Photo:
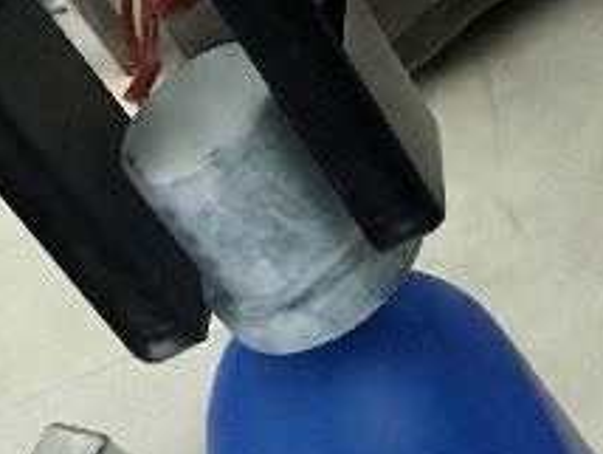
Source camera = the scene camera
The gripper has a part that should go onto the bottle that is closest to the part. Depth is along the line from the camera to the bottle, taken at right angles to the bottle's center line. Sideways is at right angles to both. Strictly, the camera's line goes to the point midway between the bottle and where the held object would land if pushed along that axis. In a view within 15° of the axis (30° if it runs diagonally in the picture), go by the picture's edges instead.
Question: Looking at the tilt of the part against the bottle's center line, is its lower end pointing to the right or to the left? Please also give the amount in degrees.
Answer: Right, 4 deg
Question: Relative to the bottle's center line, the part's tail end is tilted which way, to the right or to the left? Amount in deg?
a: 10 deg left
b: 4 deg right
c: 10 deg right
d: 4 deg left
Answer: d
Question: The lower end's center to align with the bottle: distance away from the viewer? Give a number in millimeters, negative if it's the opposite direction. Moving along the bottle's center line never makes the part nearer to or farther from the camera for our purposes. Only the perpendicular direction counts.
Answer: -0.2
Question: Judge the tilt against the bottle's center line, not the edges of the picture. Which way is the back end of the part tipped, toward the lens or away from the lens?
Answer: Away from the lens
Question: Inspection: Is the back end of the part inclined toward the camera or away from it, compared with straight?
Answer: The back end is inclined 2° away from the camera.
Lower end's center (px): (327,259)
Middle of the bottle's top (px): (293,339)
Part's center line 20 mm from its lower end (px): (221,137)
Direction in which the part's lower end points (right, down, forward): [0.49, 0.63, 0.60]
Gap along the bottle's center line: 5.8 mm
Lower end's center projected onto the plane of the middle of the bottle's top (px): (351,293)
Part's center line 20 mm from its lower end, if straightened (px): (233,132)
